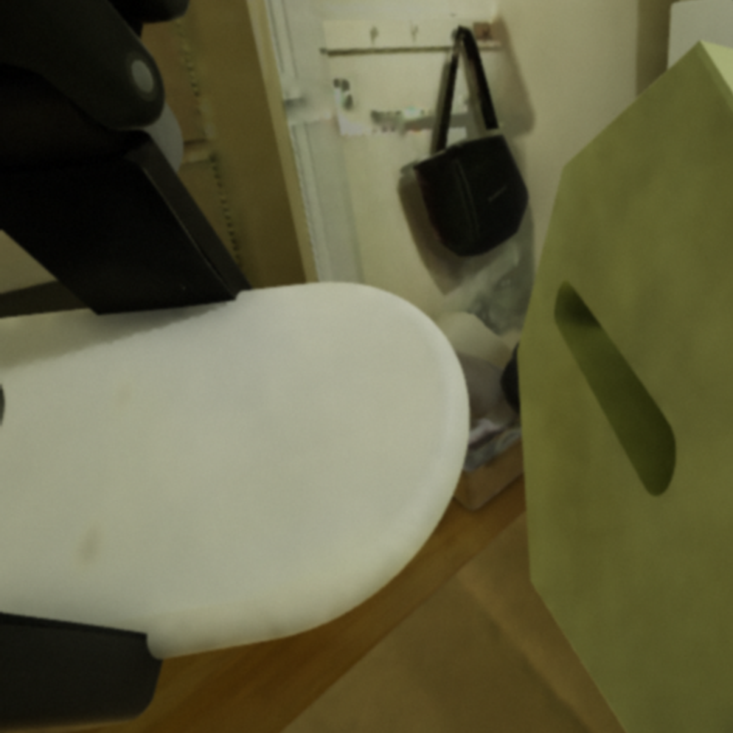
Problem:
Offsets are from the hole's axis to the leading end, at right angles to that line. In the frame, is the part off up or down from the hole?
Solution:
down
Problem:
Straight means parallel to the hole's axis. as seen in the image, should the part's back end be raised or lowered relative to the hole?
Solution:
it should be raised.
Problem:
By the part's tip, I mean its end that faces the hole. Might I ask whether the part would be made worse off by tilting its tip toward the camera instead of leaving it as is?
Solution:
Yes
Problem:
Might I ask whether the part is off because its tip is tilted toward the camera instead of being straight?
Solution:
Yes
